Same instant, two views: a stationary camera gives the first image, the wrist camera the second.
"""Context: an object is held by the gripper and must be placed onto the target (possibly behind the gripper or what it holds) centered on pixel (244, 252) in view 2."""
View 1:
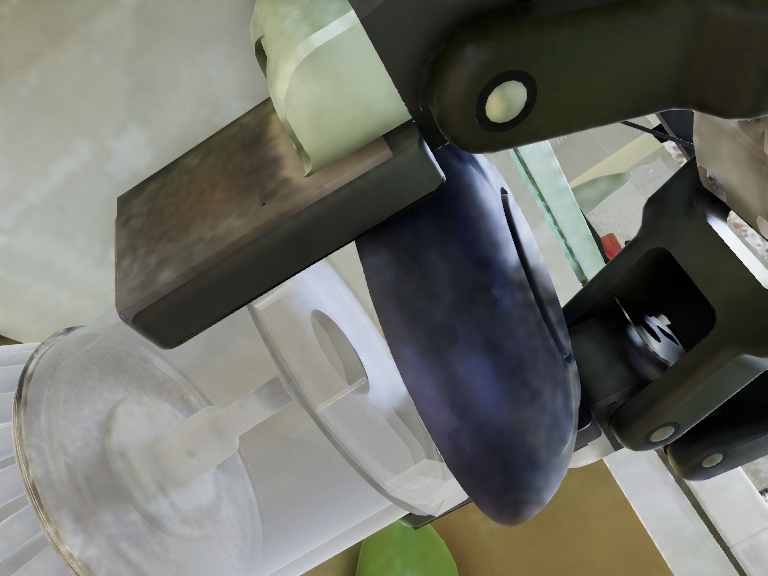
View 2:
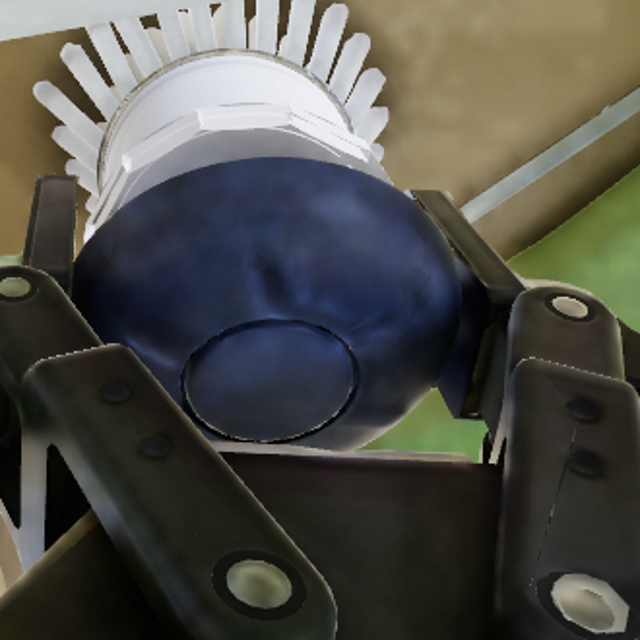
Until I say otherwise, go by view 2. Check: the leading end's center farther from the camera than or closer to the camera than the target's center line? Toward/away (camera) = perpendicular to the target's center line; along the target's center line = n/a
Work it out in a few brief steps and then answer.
View 2: leading end at (255, 317), target at (244, 252)
View 1: leading end at (441, 309), target at (344, 349)
Let g be the gap along the axis, d the offset away from view 2's camera, and s the offset to the right in view 2
s ≈ -0.5 mm
In view 2 it looks 9.8 mm out along the axis: 0.44 g + 0.9 d = 9.8
In view 1 it looks 14.2 mm out along the axis: 0.96 g - 0.12 d + 0.24 s = 14.2
Solving: g = 15.3 mm, d = 3.4 mm
Final answer: farther
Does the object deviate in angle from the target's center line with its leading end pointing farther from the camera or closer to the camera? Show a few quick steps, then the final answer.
Leading end at (255, 317)
10 mm back along its center line: (265, 365)
If it were straight, that would be at (263, 352)
The difference has a component of 15.0 px farther from the camera
At about 6.12 px/mm, that's 15.0 / 6.12 = 2.5 mm
Its tail end leans asin(2.5 / 10) = 14° that way, so its leading end points closer to the camera
Final answer: closer
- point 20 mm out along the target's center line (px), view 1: (459, 273)
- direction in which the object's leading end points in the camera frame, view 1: [-0.89, 0.34, 0.30]
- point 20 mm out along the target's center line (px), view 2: (257, 312)
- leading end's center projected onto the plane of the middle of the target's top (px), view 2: (245, 271)
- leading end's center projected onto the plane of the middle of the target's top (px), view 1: (351, 367)
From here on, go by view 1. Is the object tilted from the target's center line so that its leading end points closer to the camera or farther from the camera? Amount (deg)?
farther, 7 degrees
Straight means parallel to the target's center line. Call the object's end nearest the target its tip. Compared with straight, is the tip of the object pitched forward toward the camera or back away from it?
The tip is pitched back away from the camera.
